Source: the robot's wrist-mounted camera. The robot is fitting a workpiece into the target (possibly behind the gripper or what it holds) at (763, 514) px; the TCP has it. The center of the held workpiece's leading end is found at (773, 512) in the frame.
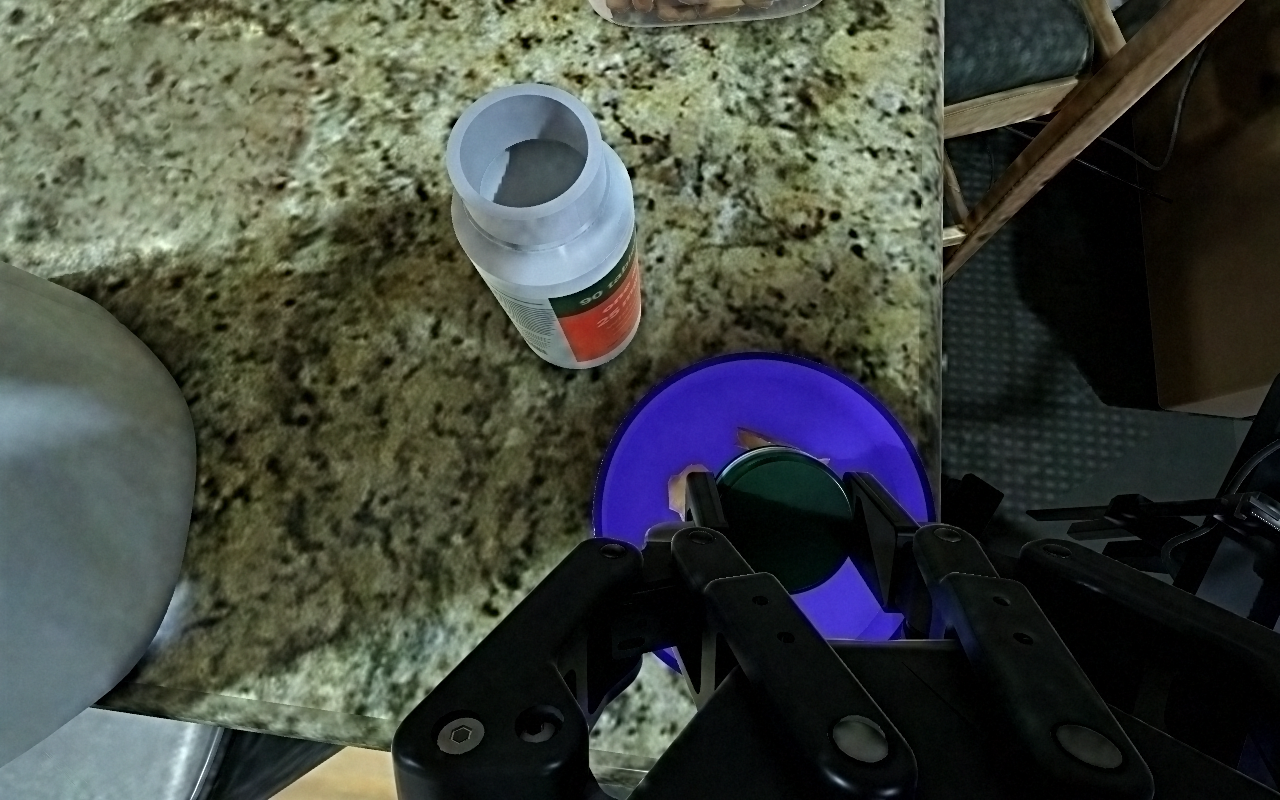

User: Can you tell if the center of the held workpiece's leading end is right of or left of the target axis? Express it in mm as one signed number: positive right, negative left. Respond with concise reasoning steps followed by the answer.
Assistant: Leading end at (773, 512), target at (763, 514)
Gap along the axis ≈ 26.6 mm
Pushed straight in, it lands at (757, 515)
Its miss has a component of 5.5 px left
Scale that way ≈ 2.99 px/mm
Offset = 5.5 / 2.99 = 1.8 mm
Answer: -1.8
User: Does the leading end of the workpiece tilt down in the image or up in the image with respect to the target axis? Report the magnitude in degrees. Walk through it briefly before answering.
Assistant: Leading end at (773, 512)
10 mm back along its center line: (780, 521)
If it were straight, that would be at (780, 510)
The difference has a component of 11.1 px down in the image
At about 3.72 px/mm, that's 11.1 / 3.72 = 3.0 mm
Its rear end leans asin(3.0 / 10) = 17° that way, so its leading end points up in the image
Answer: 17 deg up
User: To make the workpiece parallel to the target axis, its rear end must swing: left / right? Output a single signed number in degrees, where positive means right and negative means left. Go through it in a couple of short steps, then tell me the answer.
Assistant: Leading end at (773, 512)
10 mm back along its center line: (780, 521)
If it were straight, that would be at (780, 510)
The difference has a component of 0.4 px right
At about 3.67 px/mm, that's 0.4 / 3.67 = 0.1 mm
Its rear end leans asin(0.1 / 10) = 1° that way, so its leading end points left
Answer: -1
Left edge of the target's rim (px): (600, 514)
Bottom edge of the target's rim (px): (771, 691)
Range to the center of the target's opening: 20.2 cm
